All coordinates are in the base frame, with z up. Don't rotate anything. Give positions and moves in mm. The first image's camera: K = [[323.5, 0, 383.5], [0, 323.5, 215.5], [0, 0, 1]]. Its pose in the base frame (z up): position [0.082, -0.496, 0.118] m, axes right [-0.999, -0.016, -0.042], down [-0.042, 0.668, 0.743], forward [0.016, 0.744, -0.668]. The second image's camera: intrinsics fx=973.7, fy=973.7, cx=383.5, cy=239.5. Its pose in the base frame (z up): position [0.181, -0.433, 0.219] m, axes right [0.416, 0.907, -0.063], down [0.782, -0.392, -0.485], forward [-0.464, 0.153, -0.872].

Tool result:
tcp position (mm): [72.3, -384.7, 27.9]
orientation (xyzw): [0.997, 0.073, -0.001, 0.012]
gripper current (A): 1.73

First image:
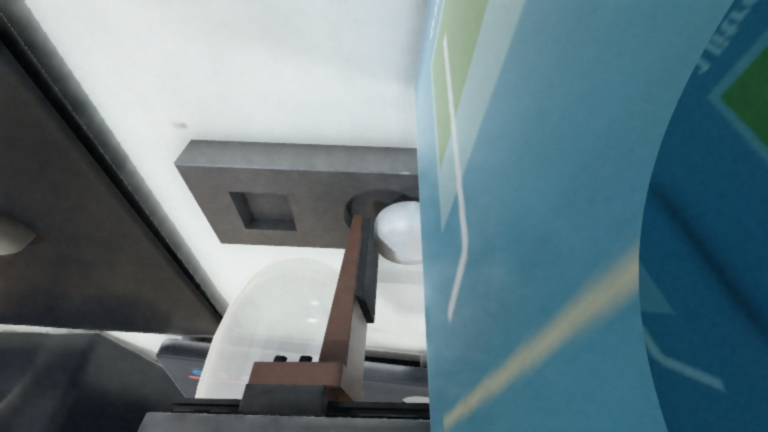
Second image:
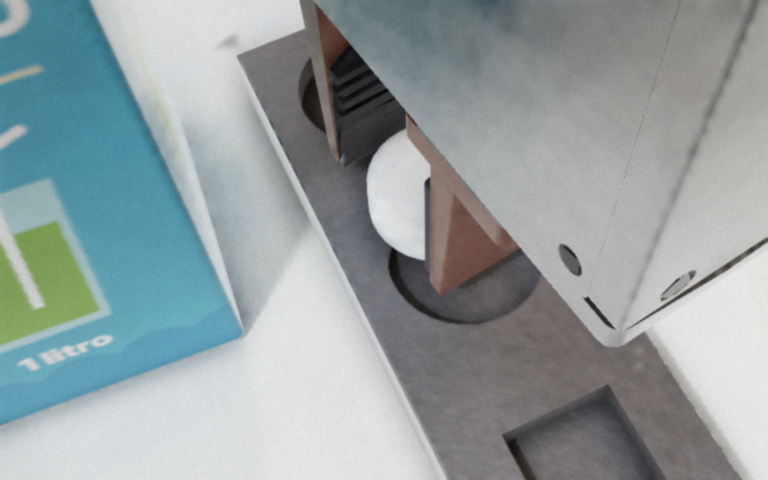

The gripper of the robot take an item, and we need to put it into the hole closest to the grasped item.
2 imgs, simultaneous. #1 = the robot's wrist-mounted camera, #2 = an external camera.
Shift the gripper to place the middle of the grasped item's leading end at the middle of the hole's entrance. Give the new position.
[84.7, -383.4, 22.9]
